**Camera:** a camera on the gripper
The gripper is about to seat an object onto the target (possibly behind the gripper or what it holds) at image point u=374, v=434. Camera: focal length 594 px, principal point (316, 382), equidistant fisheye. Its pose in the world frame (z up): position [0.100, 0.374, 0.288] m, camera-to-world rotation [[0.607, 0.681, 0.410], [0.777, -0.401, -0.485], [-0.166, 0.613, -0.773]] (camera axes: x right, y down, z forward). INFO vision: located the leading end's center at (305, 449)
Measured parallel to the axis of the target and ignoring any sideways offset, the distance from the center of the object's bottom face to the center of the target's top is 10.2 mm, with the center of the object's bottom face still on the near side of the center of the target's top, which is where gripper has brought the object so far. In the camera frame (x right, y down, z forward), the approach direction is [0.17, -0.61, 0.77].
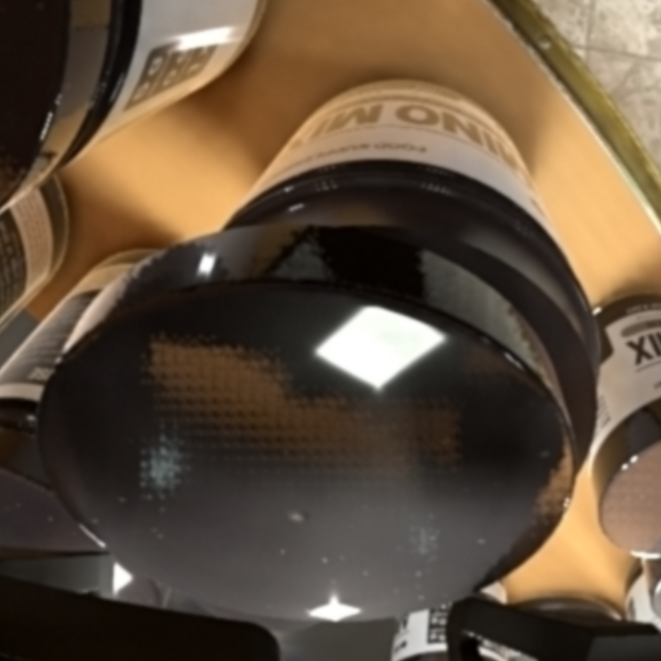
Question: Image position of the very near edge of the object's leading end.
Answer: (338, 225)
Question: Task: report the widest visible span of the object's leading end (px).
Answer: 499 px
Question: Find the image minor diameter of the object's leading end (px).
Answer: 345 px
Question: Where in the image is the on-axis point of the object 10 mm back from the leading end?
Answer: (302, 482)
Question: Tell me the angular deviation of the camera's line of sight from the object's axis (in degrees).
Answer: 51 degrees
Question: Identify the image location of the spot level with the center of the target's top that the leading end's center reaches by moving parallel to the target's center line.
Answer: (313, 421)
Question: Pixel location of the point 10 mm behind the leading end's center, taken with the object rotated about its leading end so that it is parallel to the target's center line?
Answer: (298, 479)
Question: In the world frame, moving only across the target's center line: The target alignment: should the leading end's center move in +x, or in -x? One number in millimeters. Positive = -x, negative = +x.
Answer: -11.4
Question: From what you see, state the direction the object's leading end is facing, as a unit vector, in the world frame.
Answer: [-0.13, -0.02, -0.99]
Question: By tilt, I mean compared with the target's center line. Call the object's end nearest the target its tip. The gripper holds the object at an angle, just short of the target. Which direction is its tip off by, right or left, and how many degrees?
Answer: Left, 6 degrees
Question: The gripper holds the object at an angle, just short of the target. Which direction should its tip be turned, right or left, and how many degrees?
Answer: Right, 6 degrees
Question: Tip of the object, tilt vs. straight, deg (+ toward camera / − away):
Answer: 5°
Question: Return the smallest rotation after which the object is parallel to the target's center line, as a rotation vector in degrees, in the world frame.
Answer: [1, -8, 0]
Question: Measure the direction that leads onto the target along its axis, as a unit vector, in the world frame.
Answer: [0.00, 0.00, -1.00]
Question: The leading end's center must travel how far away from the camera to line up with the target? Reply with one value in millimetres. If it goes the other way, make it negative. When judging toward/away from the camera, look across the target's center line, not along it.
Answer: 0.1
